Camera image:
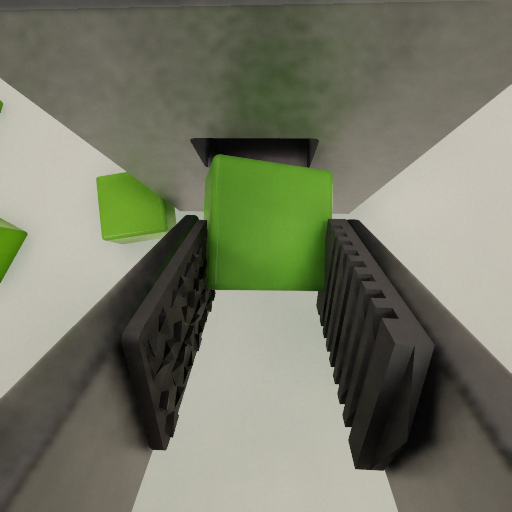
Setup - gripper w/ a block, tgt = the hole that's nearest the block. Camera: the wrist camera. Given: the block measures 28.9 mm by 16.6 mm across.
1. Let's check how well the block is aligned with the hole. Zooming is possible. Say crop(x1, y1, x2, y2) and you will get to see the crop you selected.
crop(130, 90, 400, 360)
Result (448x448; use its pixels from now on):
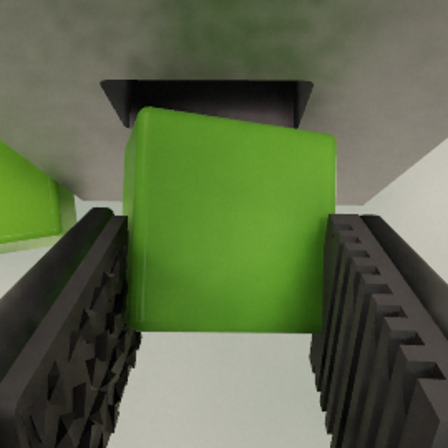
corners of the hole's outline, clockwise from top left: (97, 79), (315, 80), (297, 130), (125, 129)
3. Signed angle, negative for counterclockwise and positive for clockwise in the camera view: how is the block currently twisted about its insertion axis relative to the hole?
19°
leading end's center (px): (226, 137)
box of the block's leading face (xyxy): [124, 101, 341, 163]
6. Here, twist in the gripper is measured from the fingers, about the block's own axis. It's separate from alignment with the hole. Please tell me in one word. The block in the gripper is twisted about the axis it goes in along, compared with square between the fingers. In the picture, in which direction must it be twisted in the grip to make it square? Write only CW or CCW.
CCW
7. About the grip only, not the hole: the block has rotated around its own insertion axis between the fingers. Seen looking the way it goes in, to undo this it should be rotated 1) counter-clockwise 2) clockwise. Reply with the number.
1
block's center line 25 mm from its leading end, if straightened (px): (222, 303)
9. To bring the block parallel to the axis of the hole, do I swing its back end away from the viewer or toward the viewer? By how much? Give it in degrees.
toward, 1 degree
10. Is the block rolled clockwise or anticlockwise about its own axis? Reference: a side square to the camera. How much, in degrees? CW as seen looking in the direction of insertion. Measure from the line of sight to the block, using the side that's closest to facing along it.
clockwise, 18 degrees
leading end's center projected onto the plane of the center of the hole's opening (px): (227, 106)
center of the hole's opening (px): (208, 107)
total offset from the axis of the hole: 3.0 mm
